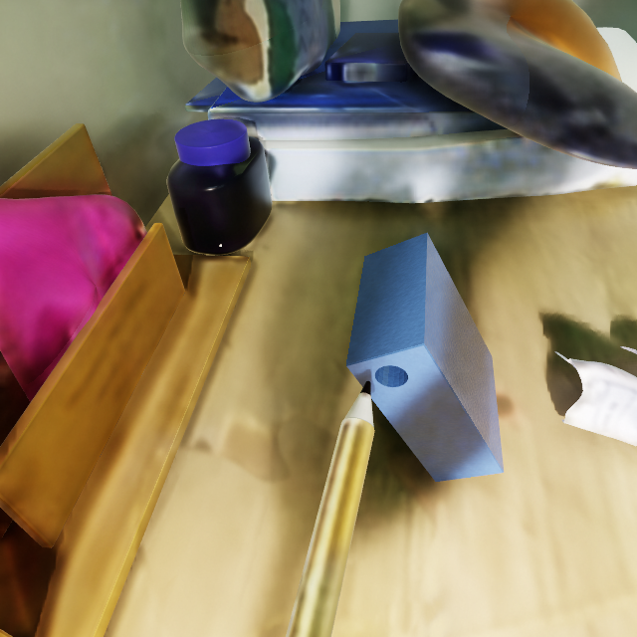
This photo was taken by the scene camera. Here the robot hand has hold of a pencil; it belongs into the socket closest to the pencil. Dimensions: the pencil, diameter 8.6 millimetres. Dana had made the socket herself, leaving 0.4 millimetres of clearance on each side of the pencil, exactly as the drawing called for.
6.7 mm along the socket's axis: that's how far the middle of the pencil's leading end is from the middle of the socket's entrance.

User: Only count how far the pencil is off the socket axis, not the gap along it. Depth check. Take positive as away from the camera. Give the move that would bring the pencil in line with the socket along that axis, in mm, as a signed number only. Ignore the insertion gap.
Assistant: +5.0

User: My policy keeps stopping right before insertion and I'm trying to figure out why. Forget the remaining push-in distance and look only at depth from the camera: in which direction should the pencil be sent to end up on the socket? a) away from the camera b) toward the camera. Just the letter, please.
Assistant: a

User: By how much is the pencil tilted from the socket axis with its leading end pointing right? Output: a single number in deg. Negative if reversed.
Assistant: 5

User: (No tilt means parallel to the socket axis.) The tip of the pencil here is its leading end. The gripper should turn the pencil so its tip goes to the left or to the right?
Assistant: So the tip goes to the left.

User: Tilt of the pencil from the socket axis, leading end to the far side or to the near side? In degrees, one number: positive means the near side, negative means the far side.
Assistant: 5

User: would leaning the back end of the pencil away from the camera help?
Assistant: no

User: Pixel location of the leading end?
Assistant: (368, 380)

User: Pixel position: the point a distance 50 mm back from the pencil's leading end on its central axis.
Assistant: (322, 575)

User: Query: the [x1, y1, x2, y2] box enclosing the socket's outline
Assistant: [374, 365, 408, 387]

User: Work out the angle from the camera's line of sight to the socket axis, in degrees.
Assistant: 50 deg

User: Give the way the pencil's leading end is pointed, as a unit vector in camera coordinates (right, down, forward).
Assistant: [0.25, -0.73, 0.64]

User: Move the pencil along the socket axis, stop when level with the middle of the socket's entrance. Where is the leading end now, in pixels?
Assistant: (371, 362)

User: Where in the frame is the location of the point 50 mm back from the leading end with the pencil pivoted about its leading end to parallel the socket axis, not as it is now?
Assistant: (344, 573)
